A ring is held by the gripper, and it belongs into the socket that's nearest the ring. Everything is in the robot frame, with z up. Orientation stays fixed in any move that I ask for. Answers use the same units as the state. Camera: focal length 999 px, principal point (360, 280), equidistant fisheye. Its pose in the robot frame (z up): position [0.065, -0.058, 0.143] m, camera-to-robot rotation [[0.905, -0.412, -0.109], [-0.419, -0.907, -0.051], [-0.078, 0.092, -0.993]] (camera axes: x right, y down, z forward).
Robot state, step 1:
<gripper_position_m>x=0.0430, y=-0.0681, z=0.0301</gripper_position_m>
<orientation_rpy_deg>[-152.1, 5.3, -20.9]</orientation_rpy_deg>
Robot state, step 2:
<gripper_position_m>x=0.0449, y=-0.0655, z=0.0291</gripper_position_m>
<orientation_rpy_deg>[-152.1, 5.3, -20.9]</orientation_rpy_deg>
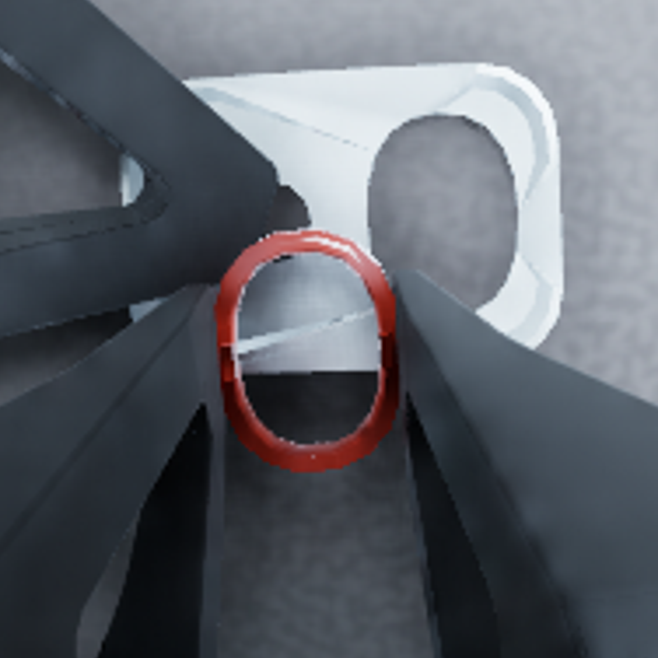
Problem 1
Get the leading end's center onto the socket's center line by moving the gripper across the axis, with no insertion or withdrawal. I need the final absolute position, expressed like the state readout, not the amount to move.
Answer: x=0.0541, y=-0.0532, z=0.0291

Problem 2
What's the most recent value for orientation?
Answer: [-152.1, 5.3, -20.9]

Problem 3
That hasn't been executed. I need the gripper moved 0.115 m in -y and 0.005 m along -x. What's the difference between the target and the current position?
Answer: x=-0.0050, y=-0.1150, z=0.0000
